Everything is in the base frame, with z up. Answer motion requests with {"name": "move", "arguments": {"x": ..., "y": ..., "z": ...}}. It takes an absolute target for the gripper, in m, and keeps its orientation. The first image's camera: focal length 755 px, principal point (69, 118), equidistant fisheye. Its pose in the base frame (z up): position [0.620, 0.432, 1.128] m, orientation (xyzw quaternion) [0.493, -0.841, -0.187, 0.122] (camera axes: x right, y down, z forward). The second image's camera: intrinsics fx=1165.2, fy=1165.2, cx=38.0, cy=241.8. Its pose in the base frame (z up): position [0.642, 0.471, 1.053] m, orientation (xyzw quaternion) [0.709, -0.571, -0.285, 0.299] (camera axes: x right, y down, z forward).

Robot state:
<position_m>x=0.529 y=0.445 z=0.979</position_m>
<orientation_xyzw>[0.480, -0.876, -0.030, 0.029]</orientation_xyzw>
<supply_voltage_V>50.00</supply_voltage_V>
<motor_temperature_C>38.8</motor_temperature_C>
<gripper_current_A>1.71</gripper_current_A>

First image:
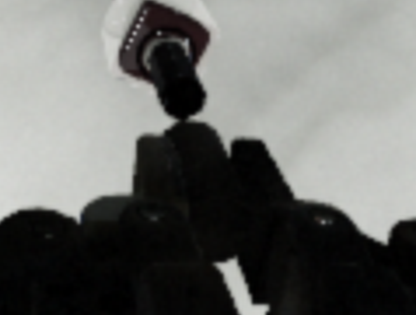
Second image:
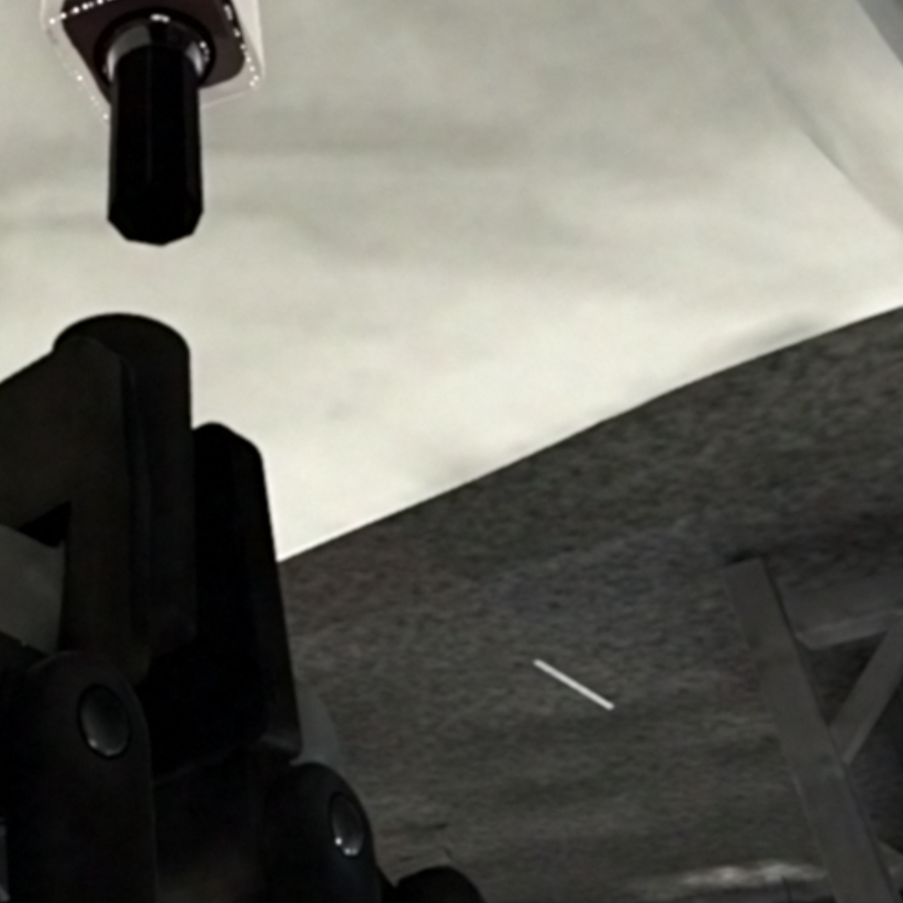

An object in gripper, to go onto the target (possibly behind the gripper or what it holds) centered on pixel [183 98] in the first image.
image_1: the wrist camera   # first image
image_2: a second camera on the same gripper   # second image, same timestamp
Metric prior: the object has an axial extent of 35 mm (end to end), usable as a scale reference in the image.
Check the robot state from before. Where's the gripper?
x=0.529 y=0.445 z=0.979
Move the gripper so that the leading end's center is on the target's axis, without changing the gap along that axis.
{"name": "move", "arguments": {"x": 0.532, "y": 0.441, "z": 0.979}}
